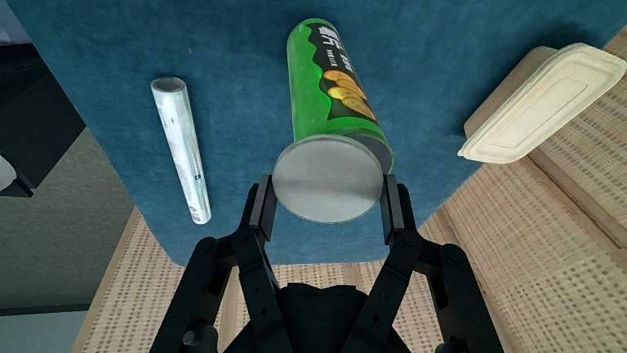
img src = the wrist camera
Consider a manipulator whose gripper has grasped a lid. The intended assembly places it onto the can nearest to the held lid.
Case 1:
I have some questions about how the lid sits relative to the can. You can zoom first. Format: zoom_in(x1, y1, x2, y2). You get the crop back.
zoom_in(210, 0, 480, 270)
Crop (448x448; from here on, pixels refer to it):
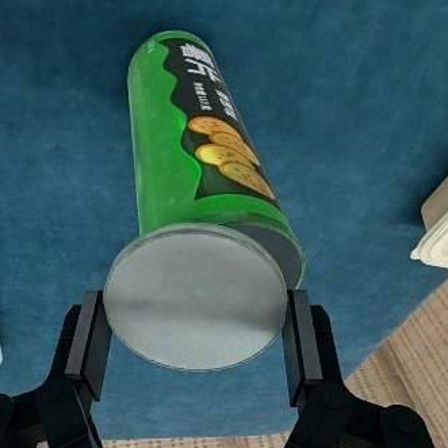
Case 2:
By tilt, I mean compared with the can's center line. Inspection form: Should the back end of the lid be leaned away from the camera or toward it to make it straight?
The back end should be leaned 12.5° away from the camera.
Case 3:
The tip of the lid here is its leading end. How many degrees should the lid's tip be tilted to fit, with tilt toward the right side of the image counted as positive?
-8.4°
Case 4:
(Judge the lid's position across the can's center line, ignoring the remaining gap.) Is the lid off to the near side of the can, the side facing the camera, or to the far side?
near
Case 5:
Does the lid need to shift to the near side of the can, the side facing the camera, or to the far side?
far
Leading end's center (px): (194, 300)
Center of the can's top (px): (224, 285)
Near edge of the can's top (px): (213, 224)
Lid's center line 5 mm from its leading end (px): (193, 309)
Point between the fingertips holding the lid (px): (194, 303)
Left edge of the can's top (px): (145, 302)
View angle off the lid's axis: 40.4°
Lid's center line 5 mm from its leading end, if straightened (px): (196, 310)
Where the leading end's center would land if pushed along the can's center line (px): (191, 282)
